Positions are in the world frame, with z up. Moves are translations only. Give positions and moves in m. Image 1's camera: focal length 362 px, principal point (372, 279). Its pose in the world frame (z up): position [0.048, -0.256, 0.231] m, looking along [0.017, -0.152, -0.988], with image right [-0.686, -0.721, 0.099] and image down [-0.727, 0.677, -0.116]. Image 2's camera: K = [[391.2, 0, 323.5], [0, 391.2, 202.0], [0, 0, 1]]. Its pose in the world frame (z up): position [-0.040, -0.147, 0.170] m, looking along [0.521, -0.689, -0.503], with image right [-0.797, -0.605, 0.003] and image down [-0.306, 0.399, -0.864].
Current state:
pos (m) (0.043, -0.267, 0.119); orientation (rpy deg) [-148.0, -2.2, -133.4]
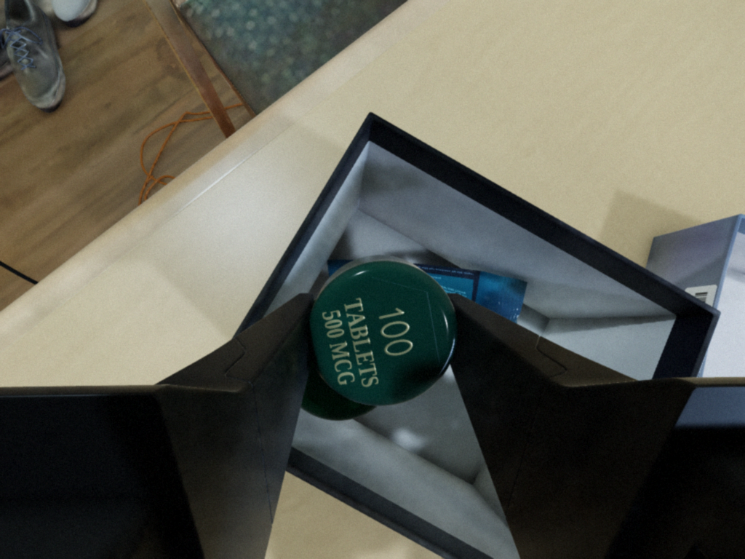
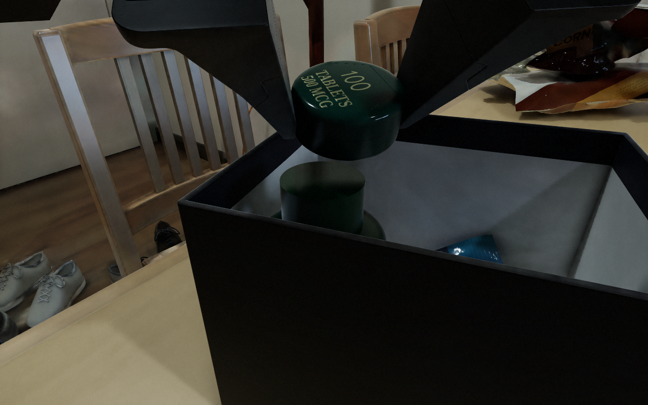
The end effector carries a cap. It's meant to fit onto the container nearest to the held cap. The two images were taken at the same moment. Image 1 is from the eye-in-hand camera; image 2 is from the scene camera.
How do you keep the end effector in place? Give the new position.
(0.043, -0.267, 0.119)
